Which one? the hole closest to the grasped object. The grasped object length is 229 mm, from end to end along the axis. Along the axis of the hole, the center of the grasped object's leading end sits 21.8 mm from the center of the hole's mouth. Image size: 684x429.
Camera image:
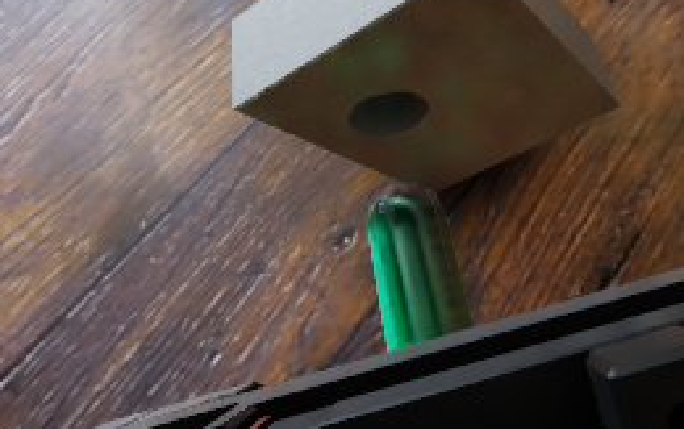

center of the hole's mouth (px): (388, 114)
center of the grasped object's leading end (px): (400, 191)
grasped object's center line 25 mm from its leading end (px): (421, 295)
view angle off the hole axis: 59°
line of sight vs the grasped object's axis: 65°
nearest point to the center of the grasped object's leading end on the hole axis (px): (403, 190)
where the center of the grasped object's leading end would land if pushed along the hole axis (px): (386, 115)
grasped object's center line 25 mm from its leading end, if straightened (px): (419, 296)
